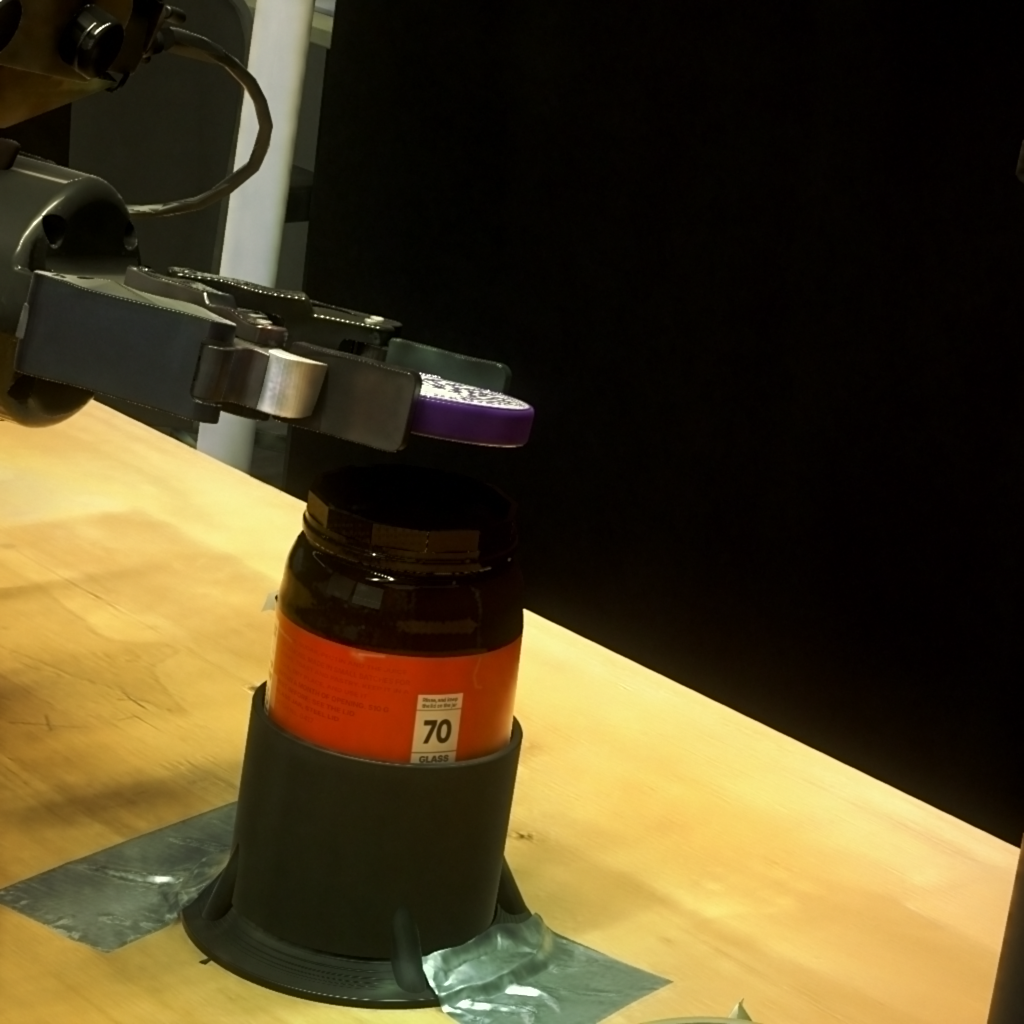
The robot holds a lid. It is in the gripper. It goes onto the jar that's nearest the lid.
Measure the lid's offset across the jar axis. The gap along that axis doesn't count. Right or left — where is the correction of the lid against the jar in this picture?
Right

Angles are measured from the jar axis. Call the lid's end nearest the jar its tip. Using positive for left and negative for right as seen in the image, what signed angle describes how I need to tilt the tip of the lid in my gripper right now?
-5.3°

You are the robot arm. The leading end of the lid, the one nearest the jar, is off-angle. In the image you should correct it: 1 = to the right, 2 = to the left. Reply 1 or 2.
1

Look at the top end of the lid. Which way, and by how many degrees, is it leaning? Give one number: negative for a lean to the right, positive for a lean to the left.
-5.3°

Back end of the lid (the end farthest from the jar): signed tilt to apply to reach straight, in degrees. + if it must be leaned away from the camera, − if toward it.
-9.6°

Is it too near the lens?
Yes

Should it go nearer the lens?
No

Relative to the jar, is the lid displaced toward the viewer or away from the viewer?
Toward the viewer
